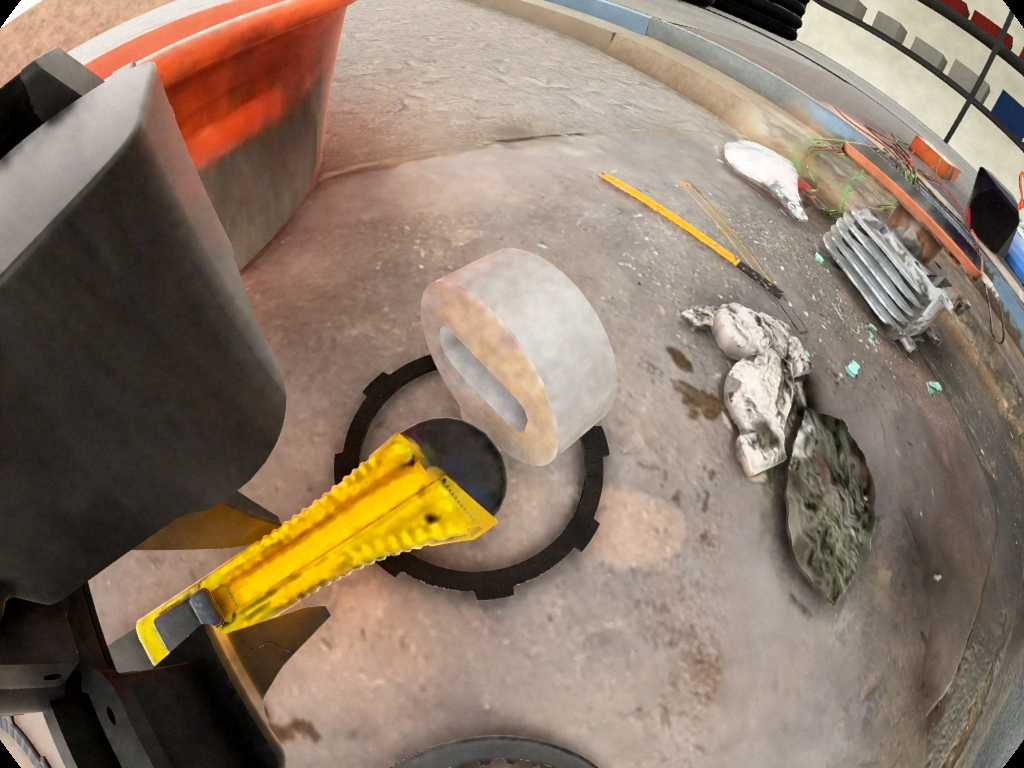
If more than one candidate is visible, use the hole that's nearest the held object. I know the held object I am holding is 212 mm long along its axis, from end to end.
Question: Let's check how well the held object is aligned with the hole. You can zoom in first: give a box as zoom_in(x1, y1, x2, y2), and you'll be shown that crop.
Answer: zoom_in(40, 160, 540, 660)
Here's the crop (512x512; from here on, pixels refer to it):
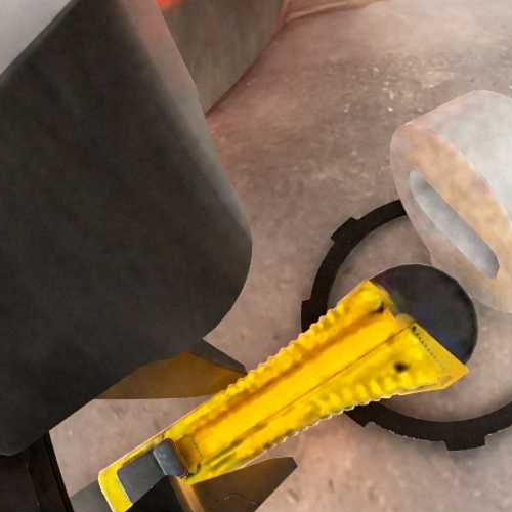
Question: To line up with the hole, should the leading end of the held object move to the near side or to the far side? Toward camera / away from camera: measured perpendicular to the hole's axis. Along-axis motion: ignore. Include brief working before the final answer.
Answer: Leading end at (465, 292), hole at (450, 225)
Gap along the axis ≈ 4.5 mm
Pushed straight in, it lands at (475, 284)
Its miss has a component of 14.9 px to the far side
Scale that way ≈ 1.09 px/mm
Offset = 14.9 / 1.09 = 13.7 mm
=> near side
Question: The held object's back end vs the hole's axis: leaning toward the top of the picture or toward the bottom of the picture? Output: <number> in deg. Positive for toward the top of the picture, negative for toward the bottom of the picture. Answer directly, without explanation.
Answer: 2
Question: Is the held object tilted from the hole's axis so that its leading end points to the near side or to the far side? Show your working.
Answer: If it were straight, the held object would be seen about 72° from end-on
It's seen about 77° from end-on
Its back end leans 77 - 72 = 5° to the far side, so its leading end points to the near side
=> near side
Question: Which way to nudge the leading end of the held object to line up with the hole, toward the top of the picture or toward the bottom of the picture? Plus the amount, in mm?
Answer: 20.4 mm up
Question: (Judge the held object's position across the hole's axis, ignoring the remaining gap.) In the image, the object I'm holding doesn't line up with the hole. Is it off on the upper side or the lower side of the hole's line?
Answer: lower
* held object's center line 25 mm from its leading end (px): (403, 333)
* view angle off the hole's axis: 68°
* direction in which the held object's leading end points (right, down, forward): [0.79, -0.51, 0.33]
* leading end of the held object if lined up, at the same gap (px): (439, 232)
